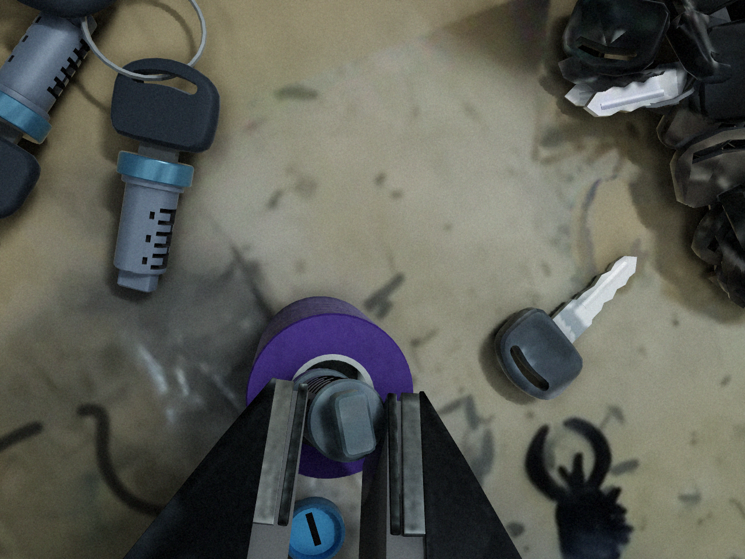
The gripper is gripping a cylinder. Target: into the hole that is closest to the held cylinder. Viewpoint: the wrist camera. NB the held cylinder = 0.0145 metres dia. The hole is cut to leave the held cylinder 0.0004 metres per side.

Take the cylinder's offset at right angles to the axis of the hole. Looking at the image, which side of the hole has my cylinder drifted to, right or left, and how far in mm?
Left, 2.8 mm
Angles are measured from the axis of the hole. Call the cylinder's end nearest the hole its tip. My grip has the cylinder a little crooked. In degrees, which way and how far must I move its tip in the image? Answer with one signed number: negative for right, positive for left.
-9°
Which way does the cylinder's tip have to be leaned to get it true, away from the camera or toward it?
Toward
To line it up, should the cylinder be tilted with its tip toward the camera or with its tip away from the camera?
Tilt it 9° with its tip toward the camera.
